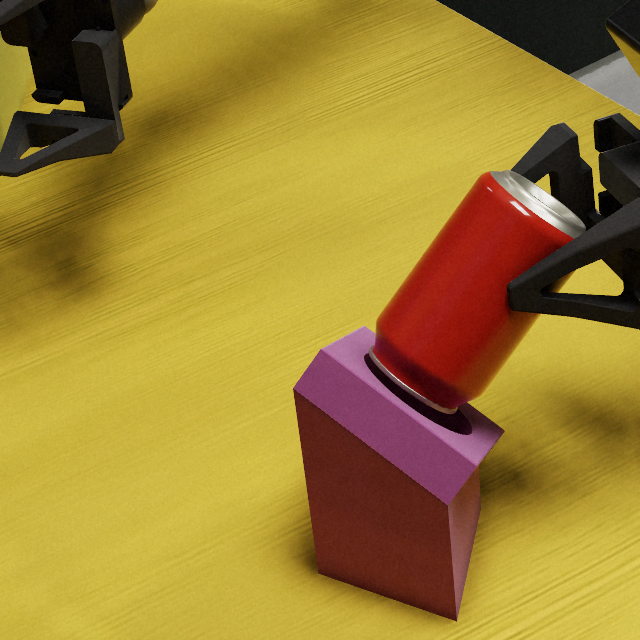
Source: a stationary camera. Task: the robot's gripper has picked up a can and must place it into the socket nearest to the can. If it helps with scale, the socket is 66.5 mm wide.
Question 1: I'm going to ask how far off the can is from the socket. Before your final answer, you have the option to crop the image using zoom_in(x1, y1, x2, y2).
zoom_in(240, 140, 590, 490)
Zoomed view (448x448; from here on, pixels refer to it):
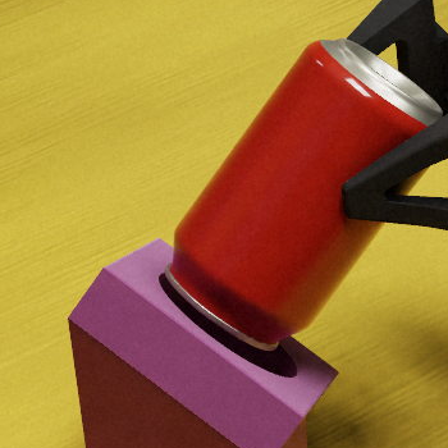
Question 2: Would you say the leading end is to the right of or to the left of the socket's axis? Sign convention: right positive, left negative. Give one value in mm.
-6.3
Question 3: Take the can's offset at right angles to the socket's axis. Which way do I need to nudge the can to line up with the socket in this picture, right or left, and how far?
Right, 6.3 mm
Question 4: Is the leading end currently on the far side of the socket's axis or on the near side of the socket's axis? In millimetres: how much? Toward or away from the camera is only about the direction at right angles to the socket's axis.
1.2 mm to the far side
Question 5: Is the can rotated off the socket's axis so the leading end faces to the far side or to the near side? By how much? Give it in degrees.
0°
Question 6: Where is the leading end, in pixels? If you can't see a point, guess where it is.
(219, 310)
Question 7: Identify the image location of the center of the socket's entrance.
(228, 324)
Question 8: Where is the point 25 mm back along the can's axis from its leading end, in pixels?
(255, 259)
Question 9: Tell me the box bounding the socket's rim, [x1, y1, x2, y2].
[158, 273, 297, 377]
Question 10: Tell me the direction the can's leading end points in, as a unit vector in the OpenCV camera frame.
[-0.56, 0.80, 0.22]
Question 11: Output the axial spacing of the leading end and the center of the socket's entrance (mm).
2.3
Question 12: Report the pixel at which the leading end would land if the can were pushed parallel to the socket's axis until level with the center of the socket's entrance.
(215, 314)
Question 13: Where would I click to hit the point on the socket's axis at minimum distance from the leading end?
(231, 320)
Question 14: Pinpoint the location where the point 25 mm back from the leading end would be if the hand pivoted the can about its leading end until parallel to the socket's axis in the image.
(255, 259)
